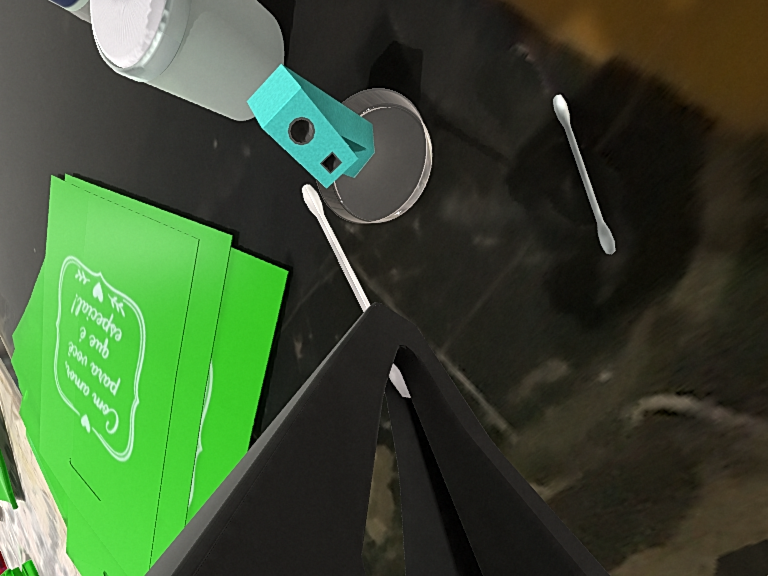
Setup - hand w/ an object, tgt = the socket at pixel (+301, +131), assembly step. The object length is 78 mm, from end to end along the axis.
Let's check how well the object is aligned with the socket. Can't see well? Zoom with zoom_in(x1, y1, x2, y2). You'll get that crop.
zoom_in(240, 100, 420, 280)
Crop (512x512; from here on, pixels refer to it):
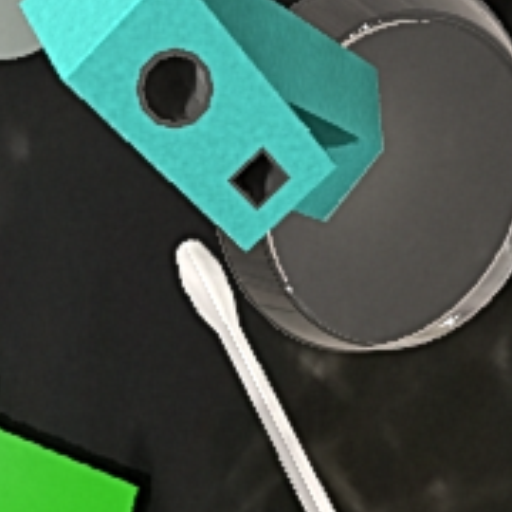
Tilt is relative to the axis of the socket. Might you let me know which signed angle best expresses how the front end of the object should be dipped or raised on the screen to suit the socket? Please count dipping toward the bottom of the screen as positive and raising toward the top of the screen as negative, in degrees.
+3°
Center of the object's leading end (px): (187, 246)
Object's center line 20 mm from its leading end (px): (241, 354)
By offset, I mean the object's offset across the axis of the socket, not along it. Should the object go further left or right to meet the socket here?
right
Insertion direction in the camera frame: [-0.46, -0.71, 0.53]
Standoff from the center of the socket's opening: 26.4 mm
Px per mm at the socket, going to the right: 7.3
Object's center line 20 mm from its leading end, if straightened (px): (247, 345)
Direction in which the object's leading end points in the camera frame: [-0.42, -0.76, 0.50]
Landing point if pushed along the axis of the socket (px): (124, 142)
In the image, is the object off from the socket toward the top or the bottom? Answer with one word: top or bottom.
bottom
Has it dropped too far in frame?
Yes
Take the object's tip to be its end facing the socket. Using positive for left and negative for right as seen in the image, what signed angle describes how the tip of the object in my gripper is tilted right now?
-2°
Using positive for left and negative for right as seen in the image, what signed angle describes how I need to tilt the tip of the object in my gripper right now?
2°
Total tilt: 4°
